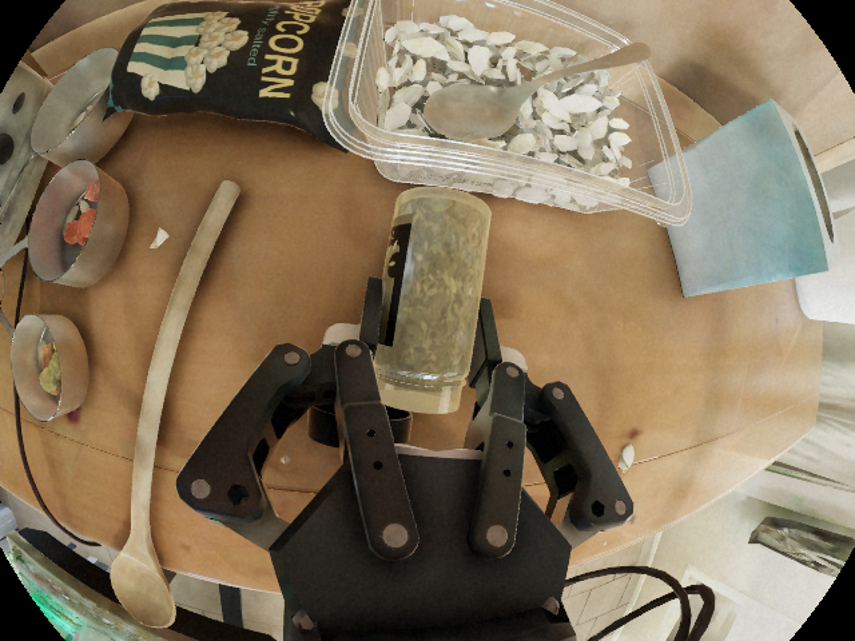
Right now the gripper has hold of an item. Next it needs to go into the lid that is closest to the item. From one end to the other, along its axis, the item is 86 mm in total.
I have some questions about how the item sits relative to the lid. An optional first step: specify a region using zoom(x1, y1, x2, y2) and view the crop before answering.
zoom(180, 130, 540, 490)
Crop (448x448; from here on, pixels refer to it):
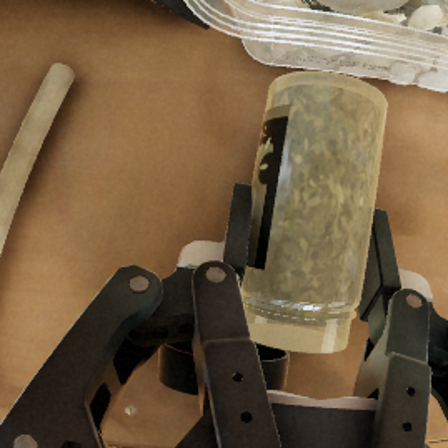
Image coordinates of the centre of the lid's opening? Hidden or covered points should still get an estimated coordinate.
(224, 345)
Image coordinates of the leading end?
(292, 336)
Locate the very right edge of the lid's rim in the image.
(286, 353)
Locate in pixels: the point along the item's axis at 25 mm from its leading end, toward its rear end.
(302, 265)
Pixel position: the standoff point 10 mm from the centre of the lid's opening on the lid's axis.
(227, 317)
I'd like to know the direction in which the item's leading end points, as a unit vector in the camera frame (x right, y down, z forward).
[-0.15, 0.99, -0.02]
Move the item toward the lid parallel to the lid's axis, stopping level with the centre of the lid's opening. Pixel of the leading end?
(290, 353)
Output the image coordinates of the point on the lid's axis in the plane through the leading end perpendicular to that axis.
(226, 329)
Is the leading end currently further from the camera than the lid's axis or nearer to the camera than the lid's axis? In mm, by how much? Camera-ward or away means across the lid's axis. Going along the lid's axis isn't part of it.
Can't tell exactly from this view: somewhere between 8 mm nearer and 4 mm further. A closer look or another angle would help.
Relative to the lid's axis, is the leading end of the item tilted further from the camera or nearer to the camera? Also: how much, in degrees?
4° further
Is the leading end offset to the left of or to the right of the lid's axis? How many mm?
22 mm right
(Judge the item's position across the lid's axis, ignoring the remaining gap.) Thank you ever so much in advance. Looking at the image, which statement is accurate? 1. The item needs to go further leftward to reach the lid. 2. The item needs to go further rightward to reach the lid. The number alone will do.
1
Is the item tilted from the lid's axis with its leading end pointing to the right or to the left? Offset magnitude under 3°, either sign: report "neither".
neither
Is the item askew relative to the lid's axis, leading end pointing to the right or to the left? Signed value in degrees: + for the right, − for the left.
-1
